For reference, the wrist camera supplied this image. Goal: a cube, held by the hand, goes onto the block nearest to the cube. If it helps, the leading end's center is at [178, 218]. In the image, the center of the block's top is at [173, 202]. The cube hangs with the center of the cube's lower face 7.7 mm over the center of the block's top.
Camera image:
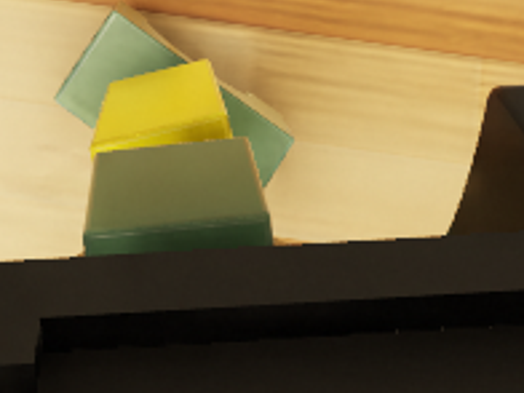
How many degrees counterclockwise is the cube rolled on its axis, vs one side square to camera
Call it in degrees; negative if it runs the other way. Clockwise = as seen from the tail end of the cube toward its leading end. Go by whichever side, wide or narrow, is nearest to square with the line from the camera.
+1
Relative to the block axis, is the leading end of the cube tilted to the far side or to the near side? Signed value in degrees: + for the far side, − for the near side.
-8
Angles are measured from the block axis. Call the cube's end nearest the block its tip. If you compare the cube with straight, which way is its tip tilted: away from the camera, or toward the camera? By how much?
Toward the camera, 8 degrees
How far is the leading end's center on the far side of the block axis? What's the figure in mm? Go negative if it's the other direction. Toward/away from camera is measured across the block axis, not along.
+0.3
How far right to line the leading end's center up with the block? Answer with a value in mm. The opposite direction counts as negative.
-0.7
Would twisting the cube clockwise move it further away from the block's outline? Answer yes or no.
Yes
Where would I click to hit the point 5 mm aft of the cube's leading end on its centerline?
[179, 233]
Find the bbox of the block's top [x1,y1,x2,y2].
[87, 111, 262, 296]
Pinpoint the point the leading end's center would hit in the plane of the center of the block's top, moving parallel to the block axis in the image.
[177, 204]
